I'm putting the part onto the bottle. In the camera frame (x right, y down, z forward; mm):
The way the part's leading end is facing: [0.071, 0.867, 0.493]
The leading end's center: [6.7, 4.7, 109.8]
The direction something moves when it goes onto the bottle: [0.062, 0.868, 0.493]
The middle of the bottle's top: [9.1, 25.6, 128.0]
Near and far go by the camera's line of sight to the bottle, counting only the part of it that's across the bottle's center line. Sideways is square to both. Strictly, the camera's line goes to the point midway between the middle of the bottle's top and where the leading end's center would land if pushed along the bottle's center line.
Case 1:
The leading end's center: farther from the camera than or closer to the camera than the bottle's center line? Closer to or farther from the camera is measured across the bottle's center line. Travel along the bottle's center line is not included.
Closer

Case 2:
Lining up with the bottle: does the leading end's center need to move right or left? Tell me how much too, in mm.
Right, 0.5 mm

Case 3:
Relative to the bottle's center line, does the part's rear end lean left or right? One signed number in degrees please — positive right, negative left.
-1
